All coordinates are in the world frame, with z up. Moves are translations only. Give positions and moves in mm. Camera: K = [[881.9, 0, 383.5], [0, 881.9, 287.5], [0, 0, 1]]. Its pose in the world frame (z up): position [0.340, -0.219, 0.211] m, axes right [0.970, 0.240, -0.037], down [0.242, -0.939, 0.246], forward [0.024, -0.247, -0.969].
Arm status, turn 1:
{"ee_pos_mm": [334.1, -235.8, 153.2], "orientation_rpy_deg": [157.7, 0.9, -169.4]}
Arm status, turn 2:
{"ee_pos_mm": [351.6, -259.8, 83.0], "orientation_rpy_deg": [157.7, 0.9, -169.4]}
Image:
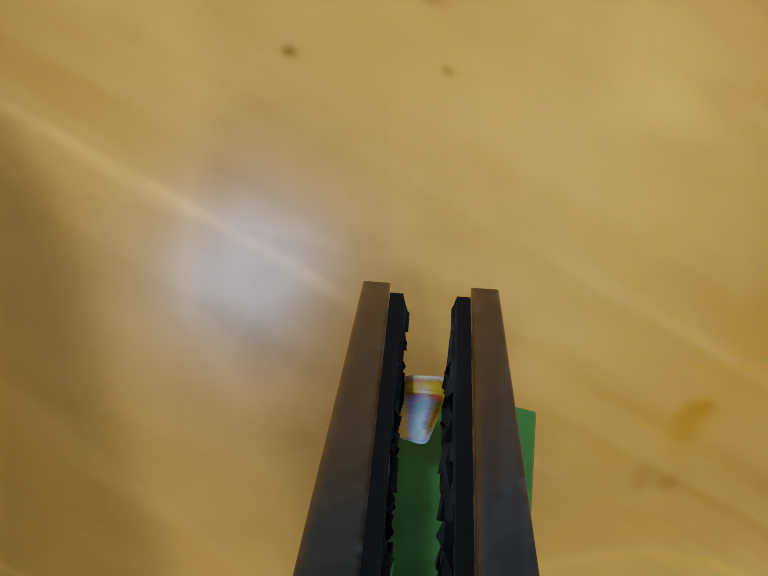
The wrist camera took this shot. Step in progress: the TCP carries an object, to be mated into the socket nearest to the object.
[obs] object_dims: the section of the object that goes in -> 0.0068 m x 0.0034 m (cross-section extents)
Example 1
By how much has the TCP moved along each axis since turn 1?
[17.5, -24.0, -70.2]
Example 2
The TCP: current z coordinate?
83.0 mm
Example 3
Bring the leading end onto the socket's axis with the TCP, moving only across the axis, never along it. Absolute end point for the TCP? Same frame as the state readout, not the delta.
[351.4, -264.2, 90.0]
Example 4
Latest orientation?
[157.7, 0.9, -169.4]
